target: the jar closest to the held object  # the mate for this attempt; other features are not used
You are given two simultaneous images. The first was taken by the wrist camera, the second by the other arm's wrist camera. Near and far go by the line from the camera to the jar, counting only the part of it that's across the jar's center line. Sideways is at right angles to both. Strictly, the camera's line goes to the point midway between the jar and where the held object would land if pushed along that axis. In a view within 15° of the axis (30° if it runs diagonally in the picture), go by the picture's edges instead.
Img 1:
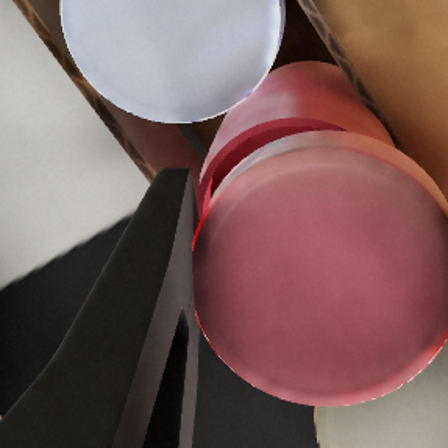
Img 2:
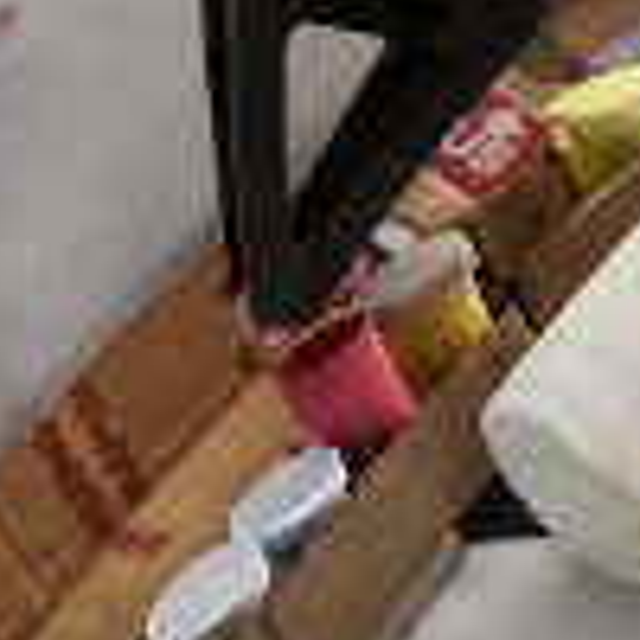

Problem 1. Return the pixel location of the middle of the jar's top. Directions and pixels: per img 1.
[298, 218]
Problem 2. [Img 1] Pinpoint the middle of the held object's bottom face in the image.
[329, 258]
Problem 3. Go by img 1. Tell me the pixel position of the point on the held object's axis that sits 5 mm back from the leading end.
[327, 271]
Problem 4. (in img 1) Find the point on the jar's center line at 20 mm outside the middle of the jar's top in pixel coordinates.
[290, 269]
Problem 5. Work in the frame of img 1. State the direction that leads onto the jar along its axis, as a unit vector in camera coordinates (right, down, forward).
[-0.05, -0.31, 0.95]
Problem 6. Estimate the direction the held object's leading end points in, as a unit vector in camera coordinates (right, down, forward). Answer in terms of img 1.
[-0.03, -0.30, 0.95]
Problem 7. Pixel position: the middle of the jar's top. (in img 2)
[318, 347]
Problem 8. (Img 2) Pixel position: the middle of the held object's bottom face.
[307, 303]
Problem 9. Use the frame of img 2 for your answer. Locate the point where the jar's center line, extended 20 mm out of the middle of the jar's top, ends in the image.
[282, 270]
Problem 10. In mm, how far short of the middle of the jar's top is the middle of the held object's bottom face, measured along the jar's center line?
9.0 mm
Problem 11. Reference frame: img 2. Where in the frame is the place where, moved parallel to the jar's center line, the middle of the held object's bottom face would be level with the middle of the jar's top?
[323, 338]
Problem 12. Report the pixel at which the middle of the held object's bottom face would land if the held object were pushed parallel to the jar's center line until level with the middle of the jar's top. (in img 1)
[331, 236]
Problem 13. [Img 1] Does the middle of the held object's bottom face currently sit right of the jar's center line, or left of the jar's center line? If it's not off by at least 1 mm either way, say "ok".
Right
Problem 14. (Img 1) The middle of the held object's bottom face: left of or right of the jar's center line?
Right
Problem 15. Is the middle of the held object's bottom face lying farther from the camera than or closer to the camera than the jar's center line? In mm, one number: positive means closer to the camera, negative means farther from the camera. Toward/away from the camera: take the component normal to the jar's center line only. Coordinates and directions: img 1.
-1.7
